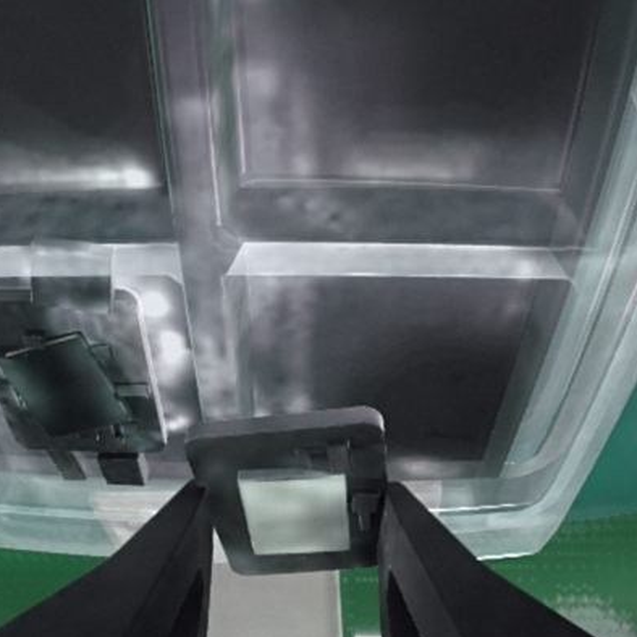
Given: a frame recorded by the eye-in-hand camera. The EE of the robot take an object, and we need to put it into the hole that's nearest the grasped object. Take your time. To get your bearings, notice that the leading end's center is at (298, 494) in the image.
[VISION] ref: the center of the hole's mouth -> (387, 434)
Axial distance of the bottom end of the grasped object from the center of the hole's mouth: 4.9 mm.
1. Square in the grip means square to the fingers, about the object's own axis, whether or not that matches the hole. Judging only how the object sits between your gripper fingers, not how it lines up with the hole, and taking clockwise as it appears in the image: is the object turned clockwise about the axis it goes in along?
No
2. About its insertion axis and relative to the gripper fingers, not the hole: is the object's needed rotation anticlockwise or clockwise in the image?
clockwise
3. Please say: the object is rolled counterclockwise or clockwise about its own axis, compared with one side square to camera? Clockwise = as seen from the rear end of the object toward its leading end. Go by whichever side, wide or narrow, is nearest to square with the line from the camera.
counterclockwise
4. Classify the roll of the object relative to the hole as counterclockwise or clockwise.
counterclockwise
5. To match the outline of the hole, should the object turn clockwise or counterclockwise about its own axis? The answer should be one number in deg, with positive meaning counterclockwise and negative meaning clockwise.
-9
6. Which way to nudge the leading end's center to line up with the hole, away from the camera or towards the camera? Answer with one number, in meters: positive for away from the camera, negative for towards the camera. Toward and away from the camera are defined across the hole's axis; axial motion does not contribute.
-0.0085
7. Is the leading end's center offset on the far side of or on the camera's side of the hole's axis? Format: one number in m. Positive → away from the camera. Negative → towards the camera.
+0.0085
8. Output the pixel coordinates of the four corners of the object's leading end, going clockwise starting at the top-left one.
(181, 422), (380, 403), (393, 550), (235, 562)
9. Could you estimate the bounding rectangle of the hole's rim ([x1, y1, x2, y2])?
[229, 277, 581, 533]
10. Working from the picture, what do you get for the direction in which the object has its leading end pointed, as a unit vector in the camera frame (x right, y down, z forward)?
[0.00, -0.62, 0.79]
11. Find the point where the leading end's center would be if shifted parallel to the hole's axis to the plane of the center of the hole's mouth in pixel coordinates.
(298, 470)
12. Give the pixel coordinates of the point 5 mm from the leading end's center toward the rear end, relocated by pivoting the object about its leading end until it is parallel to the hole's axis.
(298, 521)
